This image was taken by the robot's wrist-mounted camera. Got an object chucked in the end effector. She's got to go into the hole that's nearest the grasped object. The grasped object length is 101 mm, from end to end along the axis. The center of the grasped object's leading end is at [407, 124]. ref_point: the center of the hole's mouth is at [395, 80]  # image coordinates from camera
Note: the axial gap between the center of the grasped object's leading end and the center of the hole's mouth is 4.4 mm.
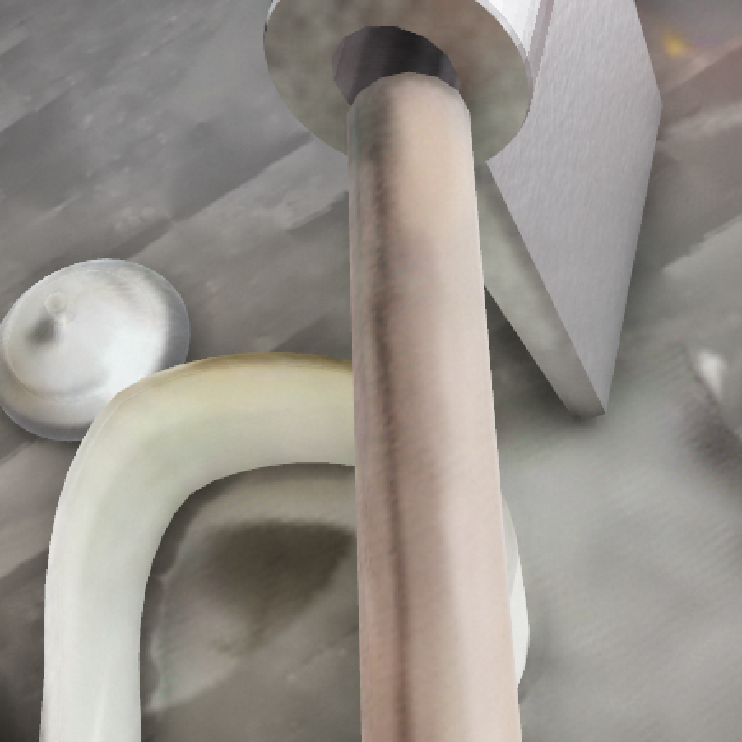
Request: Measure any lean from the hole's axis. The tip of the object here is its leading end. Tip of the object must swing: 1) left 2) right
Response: 2

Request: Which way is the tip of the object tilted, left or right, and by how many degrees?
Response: Left, 13 degrees

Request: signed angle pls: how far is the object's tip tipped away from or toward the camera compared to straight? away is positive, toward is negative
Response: +9°

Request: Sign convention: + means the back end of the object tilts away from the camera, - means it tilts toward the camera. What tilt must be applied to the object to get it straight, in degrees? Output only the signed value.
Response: +9

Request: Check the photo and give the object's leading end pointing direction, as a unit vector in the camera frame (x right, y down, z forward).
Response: [-0.04, -0.91, 0.40]

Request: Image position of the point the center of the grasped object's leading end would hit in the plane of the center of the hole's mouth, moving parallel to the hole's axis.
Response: [418, 85]

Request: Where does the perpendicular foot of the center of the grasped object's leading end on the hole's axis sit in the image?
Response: [385, 119]

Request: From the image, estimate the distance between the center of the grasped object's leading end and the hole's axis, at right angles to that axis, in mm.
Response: 2.1 mm
